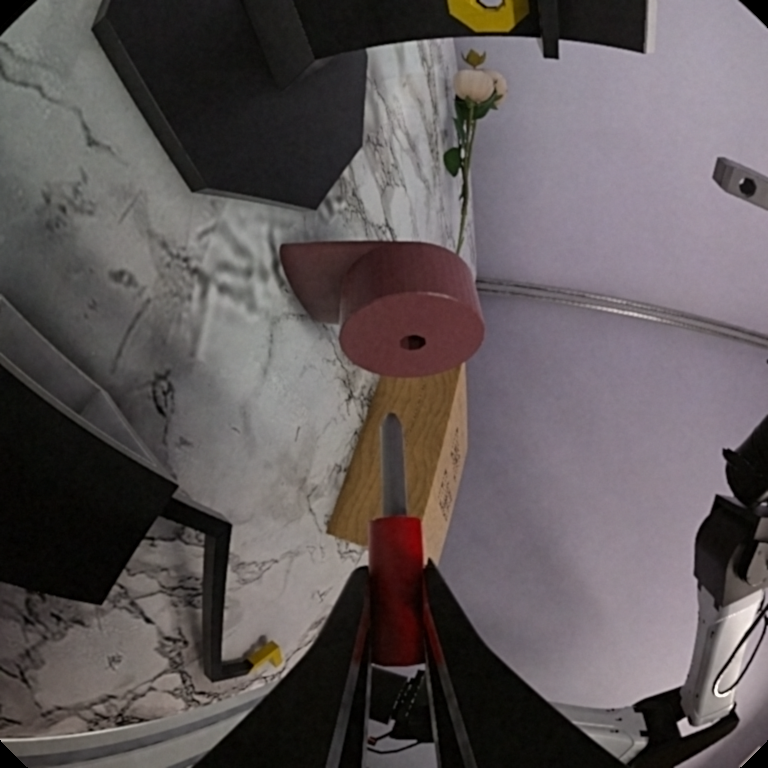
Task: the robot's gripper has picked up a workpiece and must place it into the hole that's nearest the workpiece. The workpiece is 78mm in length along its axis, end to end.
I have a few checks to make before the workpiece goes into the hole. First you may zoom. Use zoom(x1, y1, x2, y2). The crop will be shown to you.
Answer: zoom(280, 300, 520, 540)
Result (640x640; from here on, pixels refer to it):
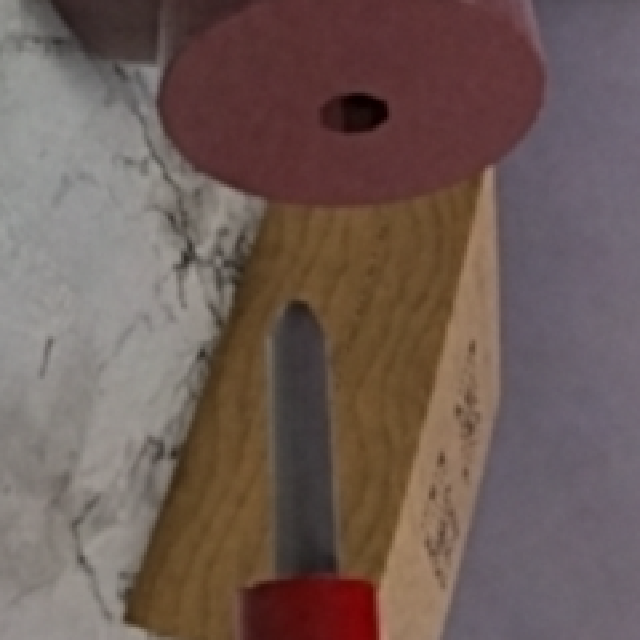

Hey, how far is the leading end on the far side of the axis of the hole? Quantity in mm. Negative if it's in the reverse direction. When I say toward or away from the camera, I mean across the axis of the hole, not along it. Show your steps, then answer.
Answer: Leading end at (296, 304), hole at (353, 114)
Gap along the axis ≈ 26.8 mm
Pushed straight in, it lands at (290, 126)
Its miss has a component of 8.2 px further from the camera
Scale that way ≈ 4.06 px/mm
Offset = 8.2 / 4.06 = 2.0 mm
=> 2.0

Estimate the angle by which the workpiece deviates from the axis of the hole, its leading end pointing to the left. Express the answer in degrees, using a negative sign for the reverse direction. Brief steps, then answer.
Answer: Leading end at (296, 304)
30 mm back along its center line: (305, 537)
If it were straight, that would be at (304, 542)
The difference has a component of 2.4 px to the right
At about 8.82 px/mm, that's 2.4 / 8.82 = 0.3 mm
Its rear end leans asin(0.3 / 30) = 1° that way, so its leading end points to the left
=> 1

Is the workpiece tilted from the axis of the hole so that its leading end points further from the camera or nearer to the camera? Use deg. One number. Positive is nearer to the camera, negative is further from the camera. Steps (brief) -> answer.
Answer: If it were straight, the workpiece would be seen about 67° from end-on
It's seen about 61° from end-on
Its rear end leans 67 - 61 = 6° nearer to the camera, so its leading end points further from the camera
=> -6
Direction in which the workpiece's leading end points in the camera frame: [-0.03, -0.83, 0.56]
